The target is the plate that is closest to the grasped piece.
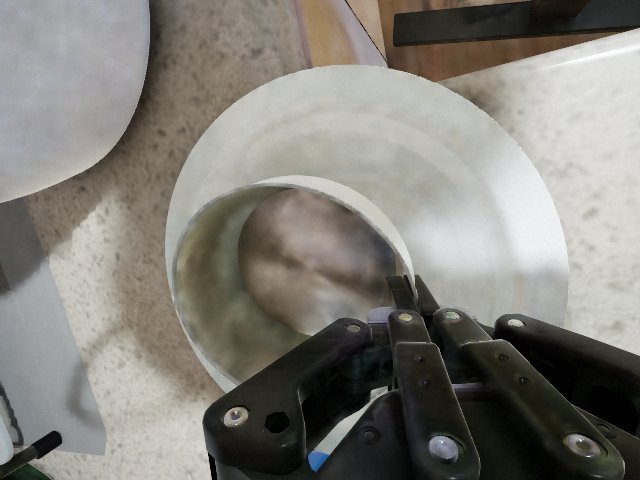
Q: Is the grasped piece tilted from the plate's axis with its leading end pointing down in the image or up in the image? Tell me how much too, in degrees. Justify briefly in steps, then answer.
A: Leading end at (313, 267)
30 mm back along its center line: (295, 296)
If it were straight, that would be at (291, 286)
The difference has a component of 9.7 px down in the image
At about 2.08 px/mm, that's 9.7 / 2.08 = 4.7 mm
Its rear end leans asin(4.7 / 30) = 9° that way, so its leading end points up in the image
=> Up, 9°

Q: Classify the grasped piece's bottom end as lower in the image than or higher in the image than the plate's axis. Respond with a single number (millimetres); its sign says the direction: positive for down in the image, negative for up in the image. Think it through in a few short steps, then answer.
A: Leading end at (313, 267), plate at (333, 284)
Gap along the axis ≈ 19.4 mm
Pushed straight in, it lands at (324, 257)
Its miss has a component of 25.5 px up in the image
Scale that way ≈ 1.66 px/mm
Offset = 25.5 / 1.66 = 15.4 mm
=> -15.4

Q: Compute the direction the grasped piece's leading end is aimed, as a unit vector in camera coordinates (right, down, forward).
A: [0.26, -0.37, 0.89]
